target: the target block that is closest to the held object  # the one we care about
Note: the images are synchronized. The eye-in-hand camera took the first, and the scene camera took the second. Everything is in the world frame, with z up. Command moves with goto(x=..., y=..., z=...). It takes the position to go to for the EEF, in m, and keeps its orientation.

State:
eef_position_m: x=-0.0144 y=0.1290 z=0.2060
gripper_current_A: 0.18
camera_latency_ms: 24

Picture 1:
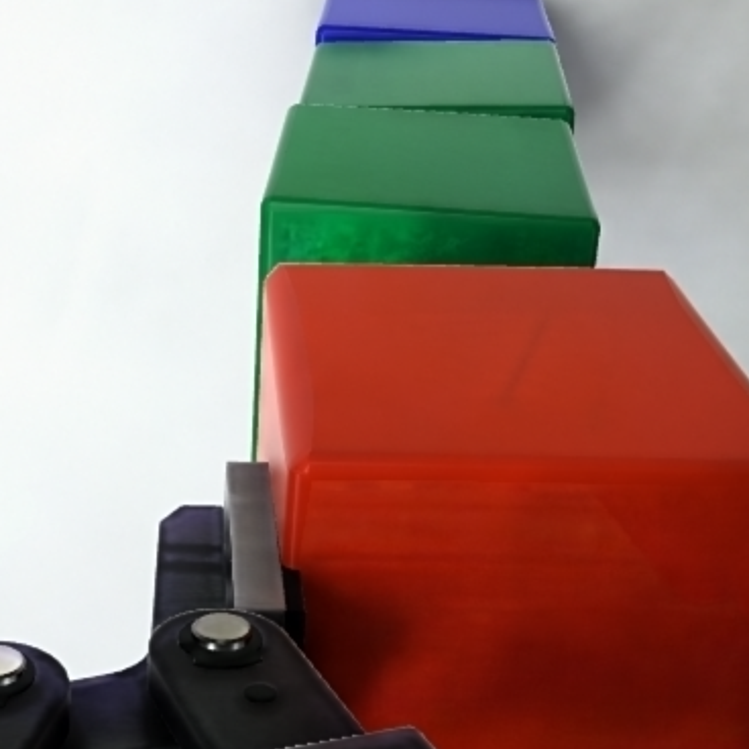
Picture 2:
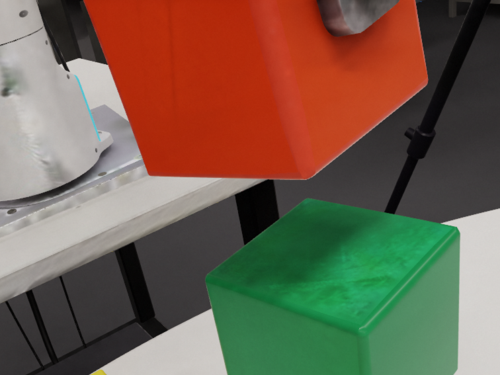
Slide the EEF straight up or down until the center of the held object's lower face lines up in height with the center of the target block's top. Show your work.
Now at x=-0.0144 y=0.1290 z=0.2060
Move by x=0.0000 y=0.0000 z=-0.0359
x: -0.0144 + 0.0000 = -0.0144
y: 0.1290 + 0.0000 = 0.1290
z: 0.2060 - 0.0359 = 0.1701
Final answer: goto(x=-0.0144, y=0.1290, z=0.1701)
